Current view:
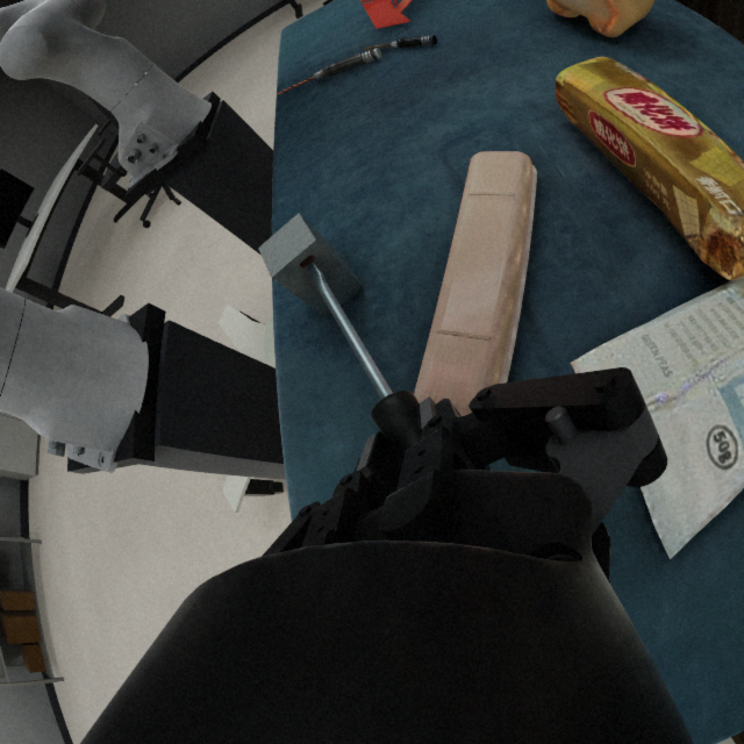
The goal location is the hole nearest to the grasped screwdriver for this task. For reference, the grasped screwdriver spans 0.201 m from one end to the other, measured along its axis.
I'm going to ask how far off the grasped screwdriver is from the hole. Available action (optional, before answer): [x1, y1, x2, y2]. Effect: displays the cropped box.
[260, 210, 380, 330]
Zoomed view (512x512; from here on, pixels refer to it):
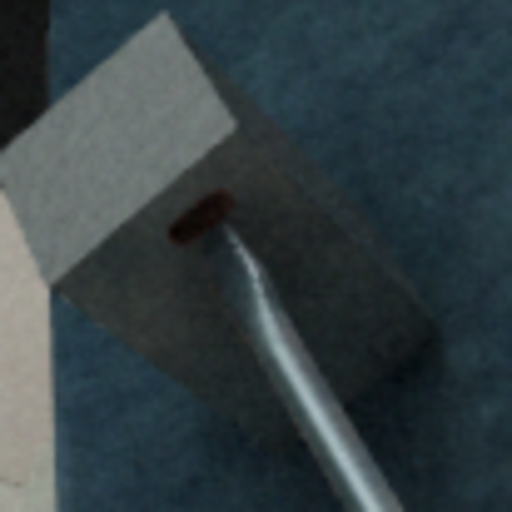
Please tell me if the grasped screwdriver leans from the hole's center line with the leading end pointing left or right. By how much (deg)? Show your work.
Leading end at (214, 240)
50 mm back along its center line: (358, 479)
If it were straight, that would be at (354, 484)
The difference has a component of 5.8 px right
At about 8.13 px/mm, that's 5.8 / 8.13 = 0.7 mm
Its back end leans asin(0.7 / 50) = 1° that way, so its leading end points left
Final answer: 1° left
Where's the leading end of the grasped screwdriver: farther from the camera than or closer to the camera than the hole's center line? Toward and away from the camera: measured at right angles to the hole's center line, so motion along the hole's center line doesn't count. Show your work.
Leading end at (214, 240), hole at (200, 218)
Gap along the axis ≈ 2.8 mm
Pushed straight in, it lands at (208, 228)
Its miss has a component of 12.6 px farther from the camera
Scale that way ≈ 5.04 px/mm
Offset = 12.6 / 5.04 = 2.5 mm
Final answer: Farther
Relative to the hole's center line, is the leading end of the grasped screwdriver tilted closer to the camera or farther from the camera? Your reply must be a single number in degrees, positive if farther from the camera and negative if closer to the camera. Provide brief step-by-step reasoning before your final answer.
If it were straight, the grasped screwdriver would be seen about 44° from end-on
It's seen about 43° from end-on
Its back end leans 44 - 43 = 1° closer to the camera, so its leading end points farther from the camera
Final answer: 1
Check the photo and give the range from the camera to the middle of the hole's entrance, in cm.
23.2 cm
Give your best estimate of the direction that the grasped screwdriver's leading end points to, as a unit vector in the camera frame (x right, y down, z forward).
[-0.45, -0.76, 0.47]
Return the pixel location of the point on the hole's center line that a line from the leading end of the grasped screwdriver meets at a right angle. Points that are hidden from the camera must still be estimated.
(207, 229)
